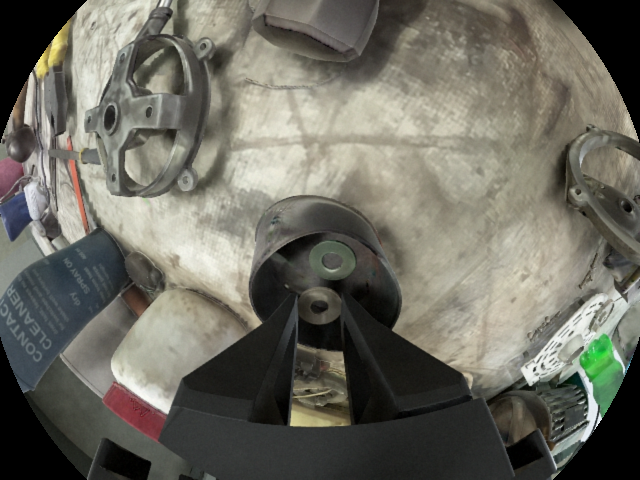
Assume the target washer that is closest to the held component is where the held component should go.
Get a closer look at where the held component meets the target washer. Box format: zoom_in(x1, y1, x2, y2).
zoom_in(270, 230, 400, 360)
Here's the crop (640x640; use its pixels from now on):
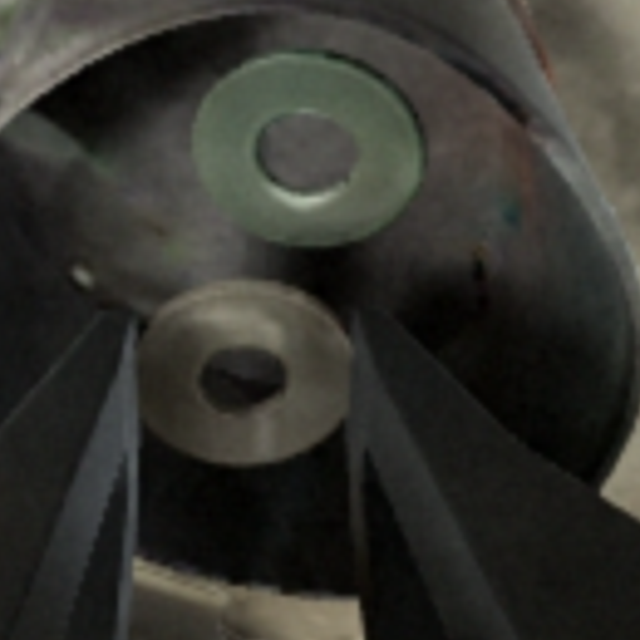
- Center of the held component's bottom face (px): [243, 371]
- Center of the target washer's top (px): [308, 157]
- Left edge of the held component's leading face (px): [129, 357]
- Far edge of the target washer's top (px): [289, 246]
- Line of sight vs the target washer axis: 35°
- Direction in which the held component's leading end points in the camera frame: [-0.02, -0.37, 0.93]
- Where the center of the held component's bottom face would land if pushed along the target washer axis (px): [270, 242]

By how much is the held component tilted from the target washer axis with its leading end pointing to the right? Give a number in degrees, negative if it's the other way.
-8

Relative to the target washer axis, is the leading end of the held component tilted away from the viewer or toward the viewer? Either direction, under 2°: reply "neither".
Away

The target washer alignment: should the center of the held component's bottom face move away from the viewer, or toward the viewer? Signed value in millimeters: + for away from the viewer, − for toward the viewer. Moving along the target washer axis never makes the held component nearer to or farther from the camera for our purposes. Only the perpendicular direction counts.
-13.3

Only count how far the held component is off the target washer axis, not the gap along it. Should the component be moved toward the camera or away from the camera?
toward the camera
